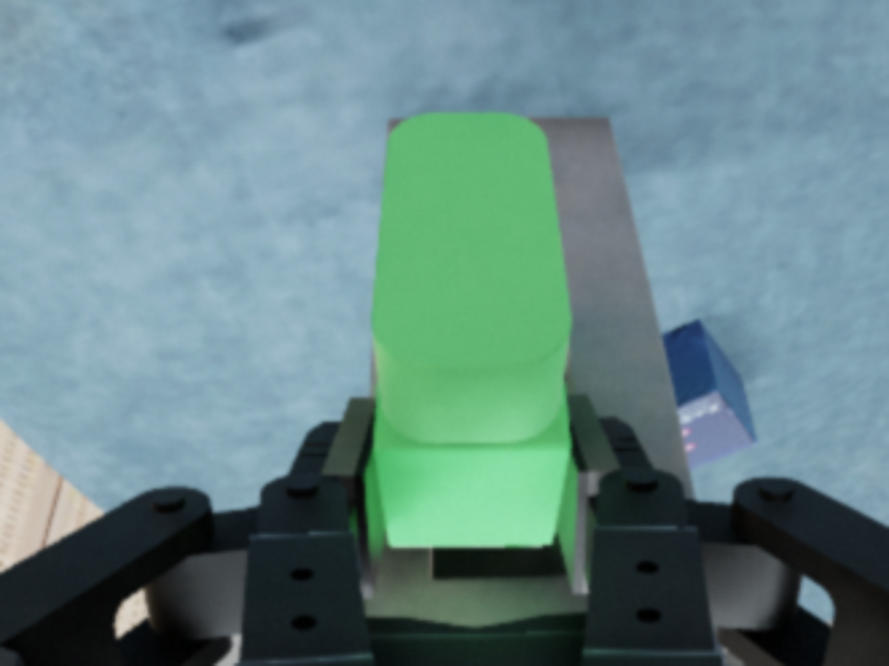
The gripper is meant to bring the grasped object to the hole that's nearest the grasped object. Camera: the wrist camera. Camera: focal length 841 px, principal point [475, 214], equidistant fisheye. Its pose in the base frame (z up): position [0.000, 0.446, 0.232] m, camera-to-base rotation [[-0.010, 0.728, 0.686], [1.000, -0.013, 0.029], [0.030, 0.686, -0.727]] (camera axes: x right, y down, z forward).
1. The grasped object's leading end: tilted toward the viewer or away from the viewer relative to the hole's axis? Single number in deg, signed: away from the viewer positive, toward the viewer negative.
-1

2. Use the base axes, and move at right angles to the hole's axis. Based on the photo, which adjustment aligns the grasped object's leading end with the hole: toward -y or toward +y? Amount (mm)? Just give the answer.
8 mm +y

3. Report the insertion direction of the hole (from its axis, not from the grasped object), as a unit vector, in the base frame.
[1.00, 0.00, 0.00]

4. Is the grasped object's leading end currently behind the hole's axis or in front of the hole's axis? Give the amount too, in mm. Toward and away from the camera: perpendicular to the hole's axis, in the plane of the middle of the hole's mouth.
3 mm behind

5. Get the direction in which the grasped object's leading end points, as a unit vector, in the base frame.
[1.00, -0.01, 0.02]

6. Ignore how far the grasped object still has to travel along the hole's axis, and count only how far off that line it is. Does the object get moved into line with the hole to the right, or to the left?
right

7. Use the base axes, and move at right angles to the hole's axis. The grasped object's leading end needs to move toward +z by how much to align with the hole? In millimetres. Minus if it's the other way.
+4

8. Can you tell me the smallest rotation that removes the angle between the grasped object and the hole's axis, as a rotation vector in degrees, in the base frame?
[0, 1, 0]

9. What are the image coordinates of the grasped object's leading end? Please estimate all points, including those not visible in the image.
[468, 414]

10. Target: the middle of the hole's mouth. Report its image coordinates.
[505, 439]

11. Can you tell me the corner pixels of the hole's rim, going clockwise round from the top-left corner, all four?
[430, 325], [566, 322], [597, 573], [430, 579]

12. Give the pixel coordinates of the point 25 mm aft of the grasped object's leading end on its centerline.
[470, 339]

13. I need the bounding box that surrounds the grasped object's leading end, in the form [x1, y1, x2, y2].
[388, 303, 554, 549]

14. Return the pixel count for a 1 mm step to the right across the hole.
4.7

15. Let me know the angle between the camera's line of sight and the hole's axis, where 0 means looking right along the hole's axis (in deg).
31

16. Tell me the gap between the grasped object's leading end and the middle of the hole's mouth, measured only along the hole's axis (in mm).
5

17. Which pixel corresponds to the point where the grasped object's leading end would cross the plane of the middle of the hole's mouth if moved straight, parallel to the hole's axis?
[468, 426]

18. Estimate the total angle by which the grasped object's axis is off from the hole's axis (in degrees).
1

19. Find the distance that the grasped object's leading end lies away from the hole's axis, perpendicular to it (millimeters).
9
